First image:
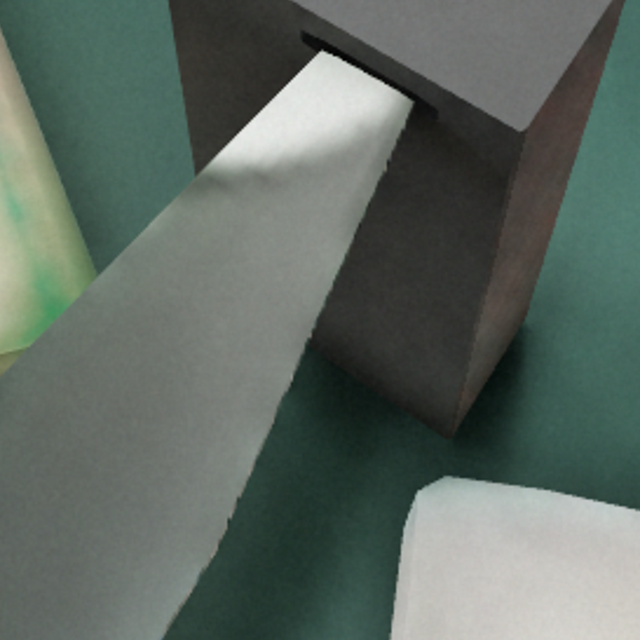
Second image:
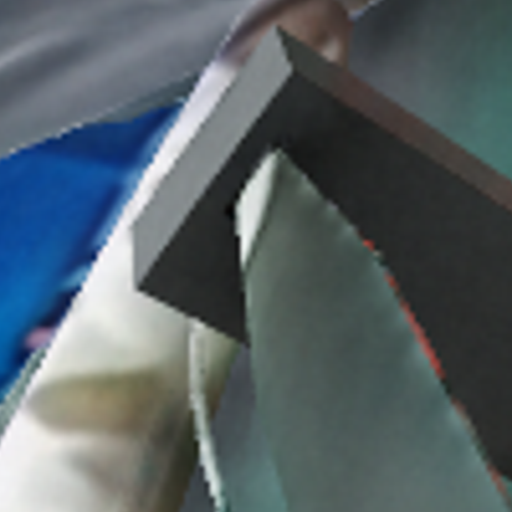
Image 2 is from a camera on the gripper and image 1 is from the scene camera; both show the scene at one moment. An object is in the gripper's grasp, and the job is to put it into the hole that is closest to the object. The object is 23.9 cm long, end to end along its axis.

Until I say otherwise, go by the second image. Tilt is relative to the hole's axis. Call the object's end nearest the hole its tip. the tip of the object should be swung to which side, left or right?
right
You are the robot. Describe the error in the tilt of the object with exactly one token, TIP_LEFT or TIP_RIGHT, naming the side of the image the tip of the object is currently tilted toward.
TIP_LEFT
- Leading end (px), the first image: [367, 77]
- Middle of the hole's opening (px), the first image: [368, 76]
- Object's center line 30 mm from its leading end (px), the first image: [148, 428]
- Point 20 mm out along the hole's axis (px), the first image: [212, 285]
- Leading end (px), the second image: [260, 178]
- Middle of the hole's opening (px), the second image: [260, 178]
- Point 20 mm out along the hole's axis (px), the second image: [282, 261]
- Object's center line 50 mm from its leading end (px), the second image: [383, 425]
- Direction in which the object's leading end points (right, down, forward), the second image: [-0.33, -0.59, 0.74]
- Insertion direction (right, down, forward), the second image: [-0.25, -0.61, 0.75]
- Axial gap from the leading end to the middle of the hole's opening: 0.1 mm
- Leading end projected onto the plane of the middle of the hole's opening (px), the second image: [260, 178]
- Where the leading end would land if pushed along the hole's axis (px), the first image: [367, 76]
